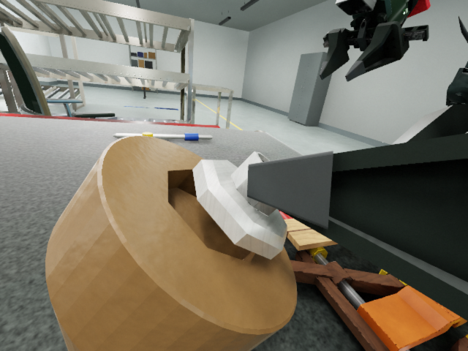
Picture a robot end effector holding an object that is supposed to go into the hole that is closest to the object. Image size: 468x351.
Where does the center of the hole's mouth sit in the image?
(216, 208)
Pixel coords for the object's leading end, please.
(236, 207)
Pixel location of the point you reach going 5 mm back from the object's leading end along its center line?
(244, 200)
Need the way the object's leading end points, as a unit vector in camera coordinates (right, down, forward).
[-0.67, 0.68, 0.28]
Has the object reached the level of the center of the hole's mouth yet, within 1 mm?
no
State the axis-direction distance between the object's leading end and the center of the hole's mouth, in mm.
8.1 mm
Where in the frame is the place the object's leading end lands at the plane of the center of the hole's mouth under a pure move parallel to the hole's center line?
(224, 220)
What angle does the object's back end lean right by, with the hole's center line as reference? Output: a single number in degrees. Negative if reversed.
2
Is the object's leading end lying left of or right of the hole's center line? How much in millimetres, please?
right, 6.0 mm
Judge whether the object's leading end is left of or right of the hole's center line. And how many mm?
right, 6.0 mm
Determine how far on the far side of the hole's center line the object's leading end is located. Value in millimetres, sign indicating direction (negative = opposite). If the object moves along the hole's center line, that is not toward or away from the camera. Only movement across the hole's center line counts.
-2.2
